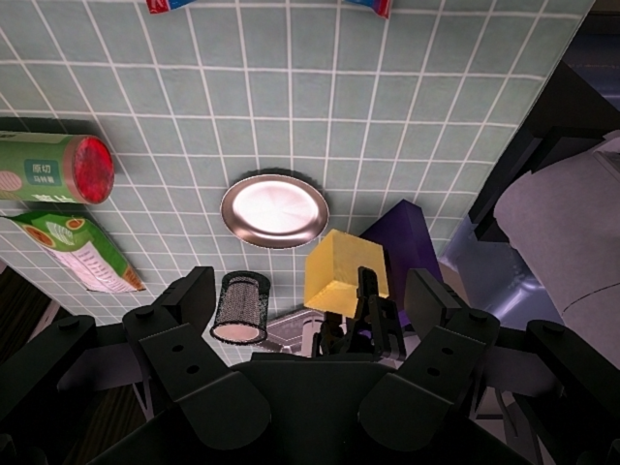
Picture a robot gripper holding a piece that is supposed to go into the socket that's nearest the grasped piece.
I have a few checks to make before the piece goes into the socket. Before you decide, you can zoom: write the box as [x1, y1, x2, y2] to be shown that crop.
[290, 170, 450, 330]
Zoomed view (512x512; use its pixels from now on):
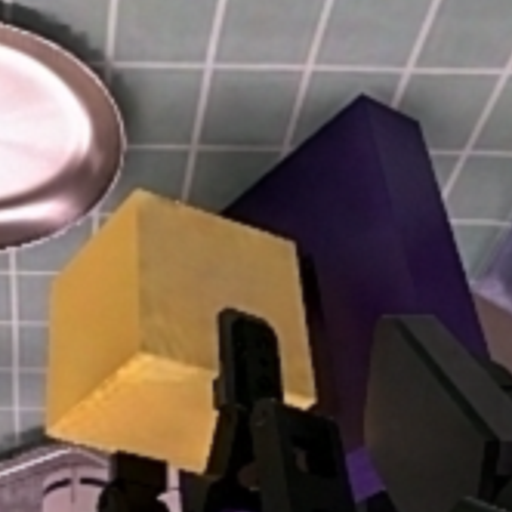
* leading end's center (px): (247, 359)
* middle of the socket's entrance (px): (261, 368)
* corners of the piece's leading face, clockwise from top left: (191, 325), (296, 241), (318, 402), (200, 475)
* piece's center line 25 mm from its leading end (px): (193, 343)
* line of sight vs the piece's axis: 57°
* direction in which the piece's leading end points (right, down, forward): [0.88, 0.31, 0.35]
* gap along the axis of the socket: 9.6 mm
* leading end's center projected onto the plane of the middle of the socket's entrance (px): (266, 366)
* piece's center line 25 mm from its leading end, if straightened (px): (196, 342)

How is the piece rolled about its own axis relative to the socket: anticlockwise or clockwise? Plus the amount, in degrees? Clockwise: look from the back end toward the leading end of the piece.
2° clockwise

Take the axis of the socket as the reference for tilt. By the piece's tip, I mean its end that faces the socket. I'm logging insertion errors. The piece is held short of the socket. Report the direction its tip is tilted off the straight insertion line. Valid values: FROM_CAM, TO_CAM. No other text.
TO_CAM

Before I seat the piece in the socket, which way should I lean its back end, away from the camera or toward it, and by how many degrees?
Toward the camera, by 4 degrees.

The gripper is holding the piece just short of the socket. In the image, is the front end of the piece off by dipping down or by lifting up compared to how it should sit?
up

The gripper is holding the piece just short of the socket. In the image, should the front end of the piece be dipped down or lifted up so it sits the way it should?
down

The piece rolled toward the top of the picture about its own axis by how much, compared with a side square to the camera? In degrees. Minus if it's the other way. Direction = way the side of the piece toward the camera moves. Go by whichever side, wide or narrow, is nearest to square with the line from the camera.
35
